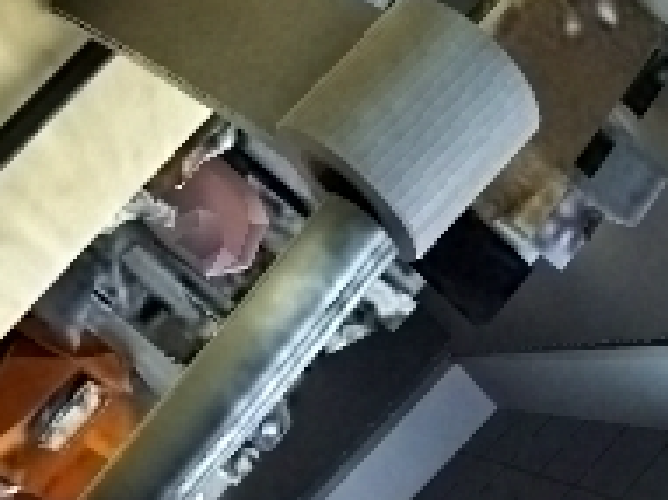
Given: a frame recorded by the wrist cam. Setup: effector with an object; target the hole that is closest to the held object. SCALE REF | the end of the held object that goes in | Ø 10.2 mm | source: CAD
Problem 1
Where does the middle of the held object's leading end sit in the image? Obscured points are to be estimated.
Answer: (363, 222)
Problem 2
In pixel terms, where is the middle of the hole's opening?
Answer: (345, 194)
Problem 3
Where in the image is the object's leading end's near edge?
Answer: (371, 215)
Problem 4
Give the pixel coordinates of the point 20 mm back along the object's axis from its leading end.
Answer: (254, 355)
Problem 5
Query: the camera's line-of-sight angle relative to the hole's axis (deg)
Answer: 76
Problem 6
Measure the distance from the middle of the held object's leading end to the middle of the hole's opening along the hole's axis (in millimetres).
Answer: 0.7
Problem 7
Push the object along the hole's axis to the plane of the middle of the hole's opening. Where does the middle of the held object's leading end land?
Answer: (367, 218)
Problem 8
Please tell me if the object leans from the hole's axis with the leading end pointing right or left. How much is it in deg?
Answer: 4° left
